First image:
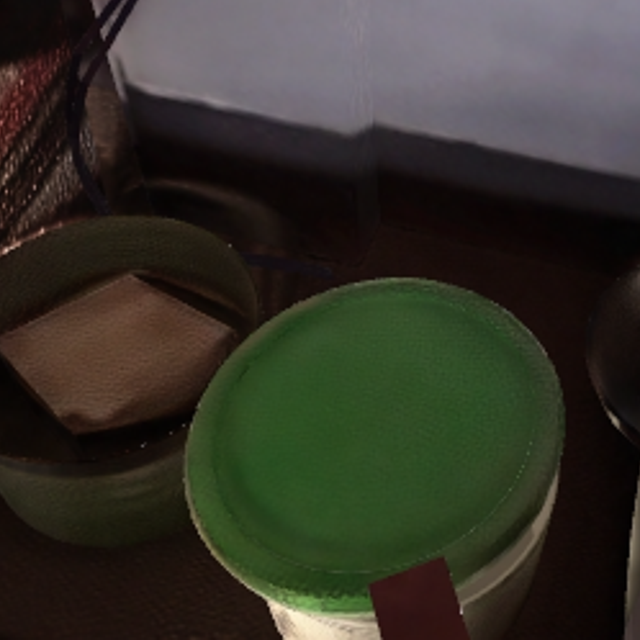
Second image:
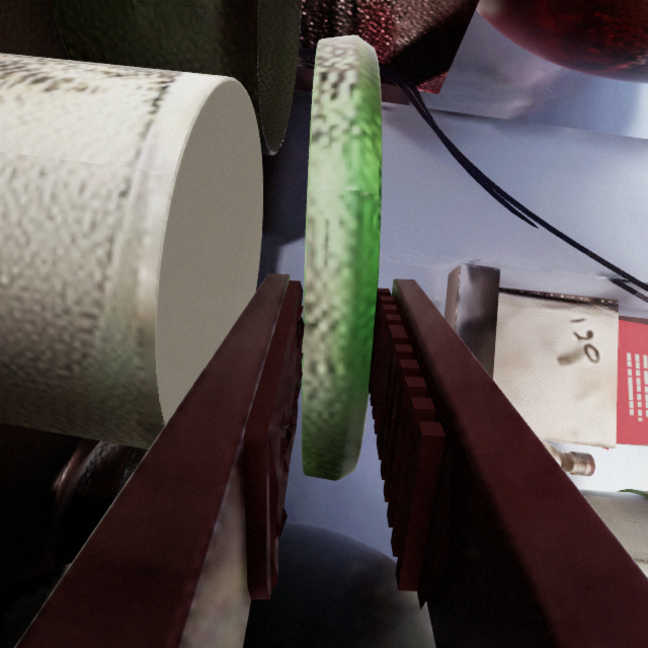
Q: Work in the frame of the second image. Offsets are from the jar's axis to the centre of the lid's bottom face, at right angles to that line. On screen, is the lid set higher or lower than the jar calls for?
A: higher
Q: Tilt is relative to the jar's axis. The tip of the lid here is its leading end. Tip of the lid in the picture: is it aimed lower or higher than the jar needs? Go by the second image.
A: lower
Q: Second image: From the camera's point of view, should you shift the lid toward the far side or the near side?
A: The far side
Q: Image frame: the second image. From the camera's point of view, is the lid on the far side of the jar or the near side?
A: The near side
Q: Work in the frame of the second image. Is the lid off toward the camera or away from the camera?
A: toward the camera
